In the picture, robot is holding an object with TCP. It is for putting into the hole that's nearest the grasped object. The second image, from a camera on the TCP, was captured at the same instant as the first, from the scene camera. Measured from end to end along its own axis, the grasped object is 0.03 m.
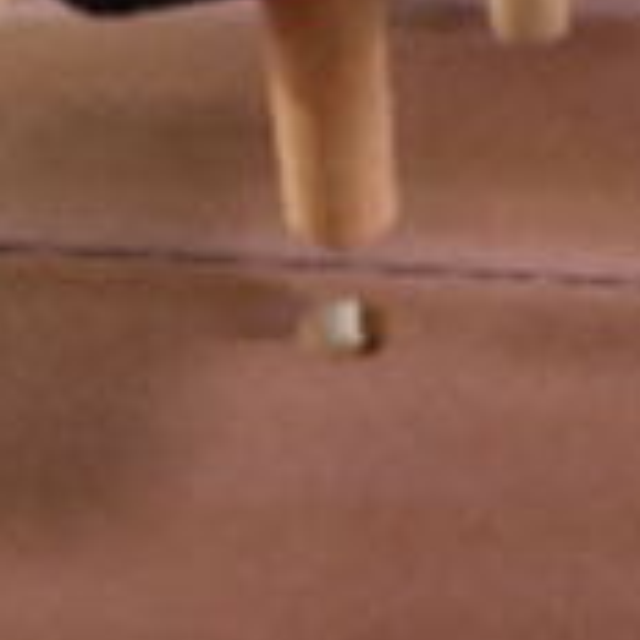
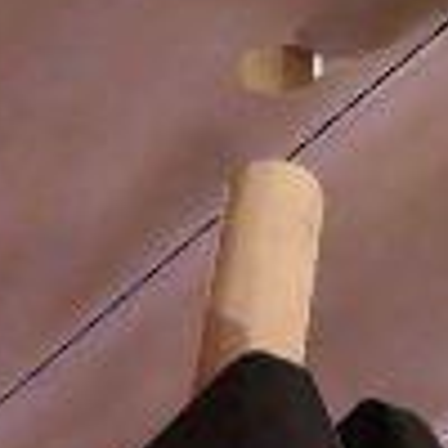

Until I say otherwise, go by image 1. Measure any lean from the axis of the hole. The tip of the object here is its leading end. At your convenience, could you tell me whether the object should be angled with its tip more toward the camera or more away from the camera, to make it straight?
Toward

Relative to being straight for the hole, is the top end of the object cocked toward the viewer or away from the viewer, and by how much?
Toward the viewer, 11°

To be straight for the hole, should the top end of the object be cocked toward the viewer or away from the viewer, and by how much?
Away from the viewer, 11°
